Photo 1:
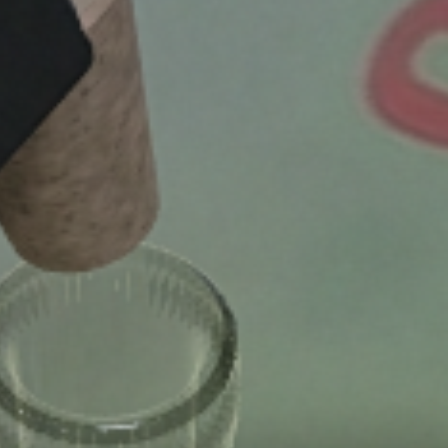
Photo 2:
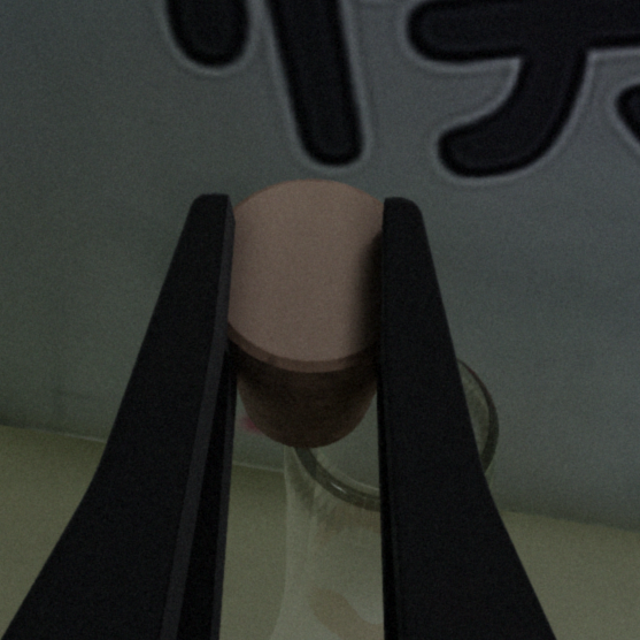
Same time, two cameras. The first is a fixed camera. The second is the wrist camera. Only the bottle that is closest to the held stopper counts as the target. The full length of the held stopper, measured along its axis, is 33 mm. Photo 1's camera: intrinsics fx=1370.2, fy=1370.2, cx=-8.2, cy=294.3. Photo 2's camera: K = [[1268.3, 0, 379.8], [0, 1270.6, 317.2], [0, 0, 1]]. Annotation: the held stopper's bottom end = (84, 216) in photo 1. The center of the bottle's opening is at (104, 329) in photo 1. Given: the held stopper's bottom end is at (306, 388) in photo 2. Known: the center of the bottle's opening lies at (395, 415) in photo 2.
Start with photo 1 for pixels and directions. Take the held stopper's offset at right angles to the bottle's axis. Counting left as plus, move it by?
-1.7 mm

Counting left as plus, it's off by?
1.7 mm

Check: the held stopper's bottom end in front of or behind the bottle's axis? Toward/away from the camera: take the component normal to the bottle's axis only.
behind

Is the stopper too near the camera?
No

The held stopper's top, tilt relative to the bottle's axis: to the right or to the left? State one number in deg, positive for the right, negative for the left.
-11

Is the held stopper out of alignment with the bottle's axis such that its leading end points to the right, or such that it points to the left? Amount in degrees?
right, 11°

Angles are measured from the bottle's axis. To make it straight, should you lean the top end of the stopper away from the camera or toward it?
away

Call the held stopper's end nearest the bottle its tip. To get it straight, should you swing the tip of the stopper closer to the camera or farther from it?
closer
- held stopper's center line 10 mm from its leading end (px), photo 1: (61, 153)
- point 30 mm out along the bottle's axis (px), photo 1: (96, 111)
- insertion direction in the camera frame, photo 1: [0.08, 0.66, 0.75]
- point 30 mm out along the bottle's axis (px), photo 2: (413, 271)
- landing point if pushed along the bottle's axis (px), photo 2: (306, 409)
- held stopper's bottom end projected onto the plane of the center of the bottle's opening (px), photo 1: (85, 248)
